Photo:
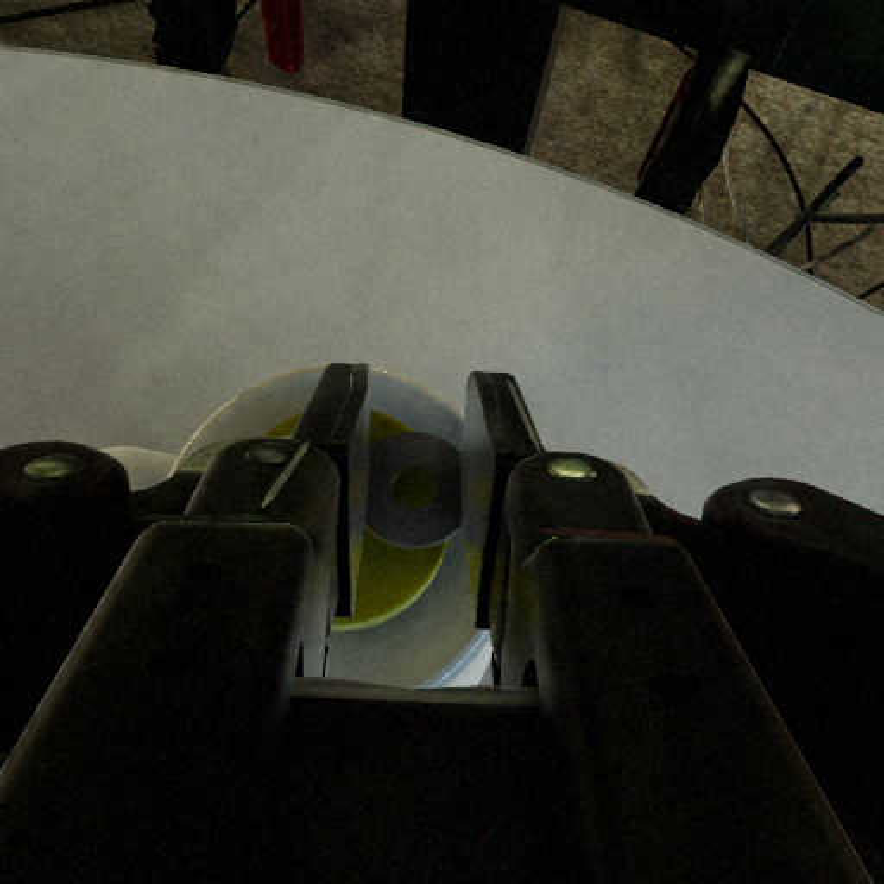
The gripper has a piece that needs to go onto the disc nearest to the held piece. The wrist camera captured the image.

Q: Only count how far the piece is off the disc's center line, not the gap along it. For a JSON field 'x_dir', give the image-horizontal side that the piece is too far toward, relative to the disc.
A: right
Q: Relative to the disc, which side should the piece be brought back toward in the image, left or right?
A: Left
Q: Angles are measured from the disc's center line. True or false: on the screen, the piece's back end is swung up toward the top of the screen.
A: True
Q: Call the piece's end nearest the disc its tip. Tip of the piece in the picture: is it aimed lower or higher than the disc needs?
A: lower
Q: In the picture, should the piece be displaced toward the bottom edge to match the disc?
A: Yes
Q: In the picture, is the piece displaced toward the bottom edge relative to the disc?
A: No
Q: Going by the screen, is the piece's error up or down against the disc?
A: The error is up on the screen.
